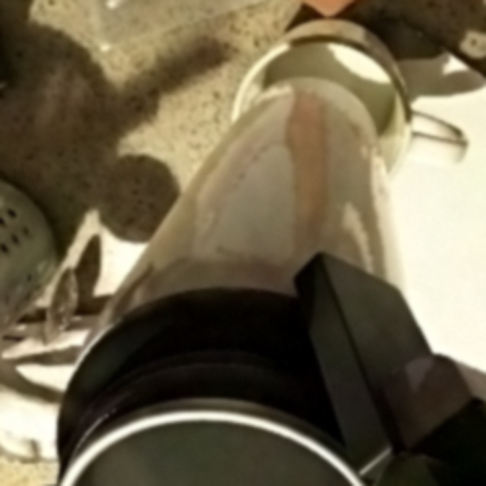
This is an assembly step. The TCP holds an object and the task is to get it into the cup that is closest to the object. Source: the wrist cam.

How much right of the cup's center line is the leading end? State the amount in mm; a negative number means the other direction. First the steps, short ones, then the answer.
Leading end at (305, 149), cup at (321, 127)
Gap along the axis ≈ 27.7 mm
Pushed straight in, it lands at (309, 135)
Its miss has a component of 11.4 px left
Scale that way ≈ 1.93 px/mm
Offset = 11.4 / 1.93 = 5.9 mm
Final answer: -5.9
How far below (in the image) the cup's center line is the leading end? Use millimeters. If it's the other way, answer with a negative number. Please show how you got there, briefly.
Leading end at (305, 149), cup at (321, 127)
Gap along the axis ≈ 27.7 mm
Pushed straight in, it lands at (309, 135)
Its miss has a component of 8.0 px down in the image
Scale that way ≈ 1.89 px/mm
Offset = 8.0 / 1.89 = 4.2 mm
Final answer: 4.2
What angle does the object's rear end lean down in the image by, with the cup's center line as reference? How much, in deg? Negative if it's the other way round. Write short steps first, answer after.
Leading end at (305, 149)
50 mm back along its center line: (298, 184)
If it were straight, that would be at (296, 182)
The difference has a component of 2.3 px down in the image
At about 2.35 px/mm, that's 2.3 / 2.35 = 1.0 mm
Its rear end leans asin(1.0 / 50) = 1° that way, so its leading end points up in the image
Final answer: 1
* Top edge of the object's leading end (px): (305, 76)
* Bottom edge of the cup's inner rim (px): (320, 205)
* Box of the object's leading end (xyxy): [233, 76, 378, 216]
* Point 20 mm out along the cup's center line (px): (319, 137)
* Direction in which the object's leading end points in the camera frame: [0.05, -0.36, 0.93]
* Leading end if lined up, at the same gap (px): (318, 141)
